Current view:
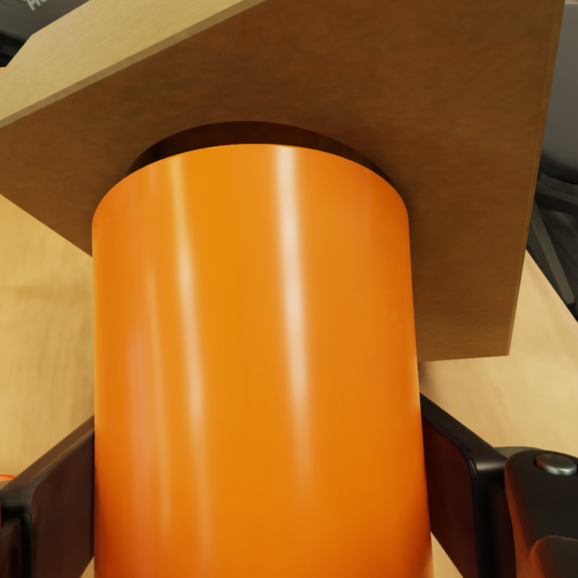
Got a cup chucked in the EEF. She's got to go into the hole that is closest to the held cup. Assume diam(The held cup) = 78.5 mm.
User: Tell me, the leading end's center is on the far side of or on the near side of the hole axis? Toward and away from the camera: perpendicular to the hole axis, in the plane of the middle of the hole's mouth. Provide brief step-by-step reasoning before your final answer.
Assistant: Leading end at (255, 250), hole at (263, 241)
Gap along the axis ≈ 7.7 mm
Pushed straight in, it lands at (258, 228)
Its miss has a component of 12.9 px to the near side
Scale that way ≈ 2.15 px/mm
Offset = 12.9 / 2.15 = 6.0 mm
Final answer: Near side

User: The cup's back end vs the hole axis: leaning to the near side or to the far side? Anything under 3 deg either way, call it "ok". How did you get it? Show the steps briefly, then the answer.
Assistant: If it were straight, the cup would be seen about 55° from end-on
It's seen about 61° from end-on
Its back end leans 61 - 55 = 6° to the far side, so its leading end points to the near side
Final answer: Far side

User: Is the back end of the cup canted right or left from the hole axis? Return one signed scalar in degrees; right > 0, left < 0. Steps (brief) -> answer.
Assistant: Leading end at (255, 250)
50 mm back along its center line: (264, 458)
If it were straight, that would be at (229, 457)
The difference has a component of 35.5 px right
At about 4.9 px/mm, that's 35.5 / 4.9 = 7.2 mm
Its back end leans asin(7.2 / 50) = 8° that way, so its leading end points left
Final answer: 8

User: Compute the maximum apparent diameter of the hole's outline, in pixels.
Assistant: 291 px

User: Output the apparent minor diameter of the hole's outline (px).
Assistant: 182 px

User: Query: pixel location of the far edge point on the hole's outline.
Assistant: (255, 304)

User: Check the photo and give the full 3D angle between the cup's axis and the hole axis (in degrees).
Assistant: 10 deg
